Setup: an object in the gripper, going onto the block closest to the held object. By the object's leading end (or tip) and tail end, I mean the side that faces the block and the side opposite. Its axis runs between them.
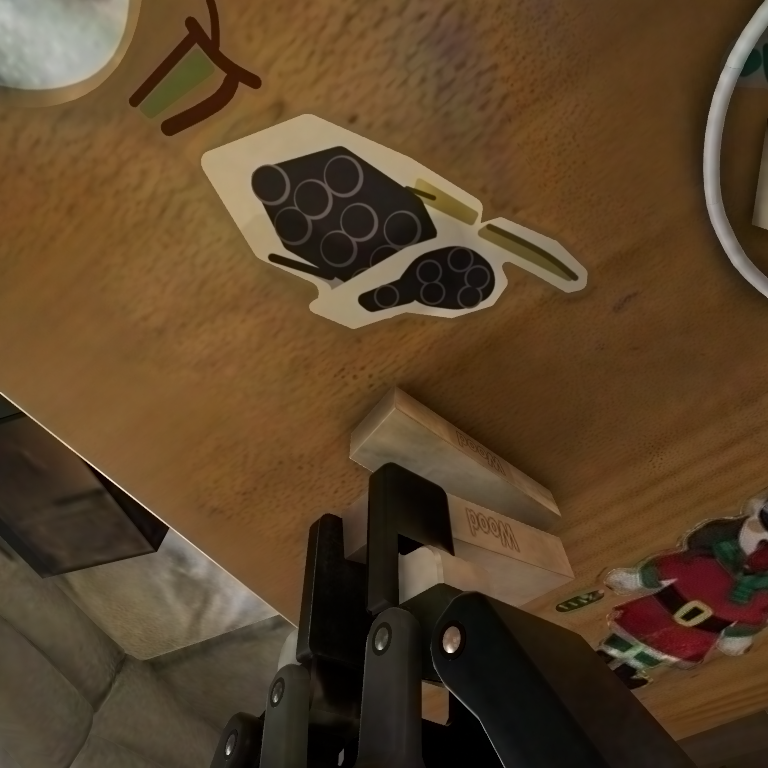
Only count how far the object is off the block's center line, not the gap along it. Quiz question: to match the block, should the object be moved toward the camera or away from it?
Toward it

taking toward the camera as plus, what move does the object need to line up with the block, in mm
+2.6 mm

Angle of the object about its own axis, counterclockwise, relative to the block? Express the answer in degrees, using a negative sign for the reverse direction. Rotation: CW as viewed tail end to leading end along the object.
-1

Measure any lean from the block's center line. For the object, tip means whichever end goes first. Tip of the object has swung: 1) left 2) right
1

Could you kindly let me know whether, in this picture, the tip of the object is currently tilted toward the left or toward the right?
The tip is tilted toward the left.

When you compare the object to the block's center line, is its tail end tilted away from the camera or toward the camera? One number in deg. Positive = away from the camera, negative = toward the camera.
18

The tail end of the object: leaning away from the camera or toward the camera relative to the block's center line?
Away
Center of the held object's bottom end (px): (458,526)
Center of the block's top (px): (459,489)
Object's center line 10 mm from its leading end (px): (465,555)
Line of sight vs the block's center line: 41 degrees
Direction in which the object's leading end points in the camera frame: [-0.11, -0.71, 0.70]
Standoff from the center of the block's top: 13.9 mm
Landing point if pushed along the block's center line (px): (453,496)
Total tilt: 18 degrees
